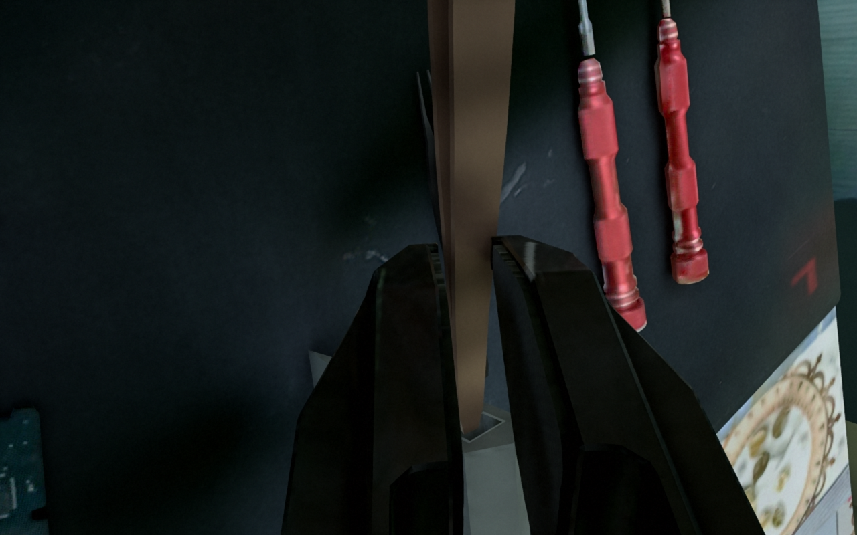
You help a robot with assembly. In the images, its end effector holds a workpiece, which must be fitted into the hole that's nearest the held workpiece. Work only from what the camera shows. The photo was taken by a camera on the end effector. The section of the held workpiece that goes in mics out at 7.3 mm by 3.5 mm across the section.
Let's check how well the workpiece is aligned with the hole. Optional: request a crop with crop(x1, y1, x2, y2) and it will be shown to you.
crop(370, 230, 610, 470)
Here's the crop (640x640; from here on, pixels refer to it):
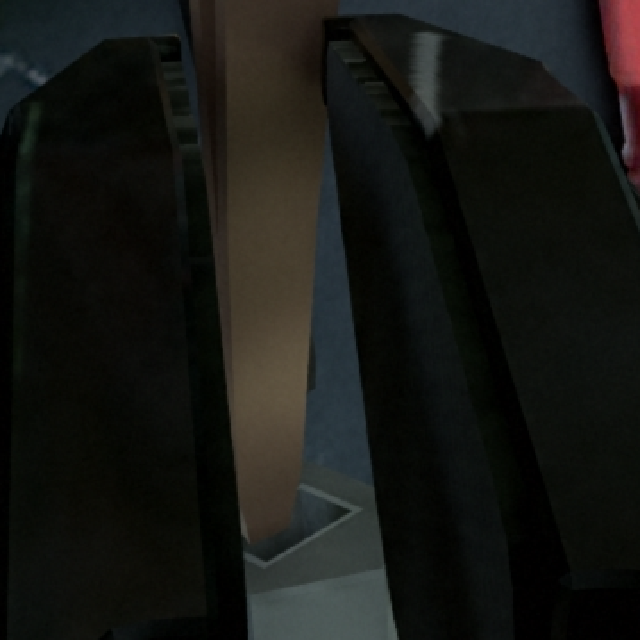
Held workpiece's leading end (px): [261, 525]
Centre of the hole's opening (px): [284, 524]
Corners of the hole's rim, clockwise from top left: [214, 537], [300, 488], [352, 511], [266, 562]
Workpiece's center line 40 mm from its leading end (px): [262, 63]
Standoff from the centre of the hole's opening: 1.3 mm
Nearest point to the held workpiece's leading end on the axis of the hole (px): [283, 508]
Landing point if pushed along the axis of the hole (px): [262, 541]
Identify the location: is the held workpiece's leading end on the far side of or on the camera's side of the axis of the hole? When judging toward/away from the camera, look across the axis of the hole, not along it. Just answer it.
Camera's side
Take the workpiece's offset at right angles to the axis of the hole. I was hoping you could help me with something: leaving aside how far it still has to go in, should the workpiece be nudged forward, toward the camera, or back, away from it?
back
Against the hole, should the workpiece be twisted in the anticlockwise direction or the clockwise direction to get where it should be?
anticlockwise
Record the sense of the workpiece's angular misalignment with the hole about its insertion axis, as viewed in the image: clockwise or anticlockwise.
clockwise
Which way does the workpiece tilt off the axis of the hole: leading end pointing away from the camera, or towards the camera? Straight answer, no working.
Away
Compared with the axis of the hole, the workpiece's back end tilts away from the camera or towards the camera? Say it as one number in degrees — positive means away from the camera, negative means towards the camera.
-17
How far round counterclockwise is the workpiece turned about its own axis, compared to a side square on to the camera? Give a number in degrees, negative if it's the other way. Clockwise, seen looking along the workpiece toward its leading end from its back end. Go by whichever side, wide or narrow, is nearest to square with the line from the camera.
+31
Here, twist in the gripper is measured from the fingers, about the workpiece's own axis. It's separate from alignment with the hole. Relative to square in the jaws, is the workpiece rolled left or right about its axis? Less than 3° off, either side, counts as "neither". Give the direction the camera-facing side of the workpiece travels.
Right
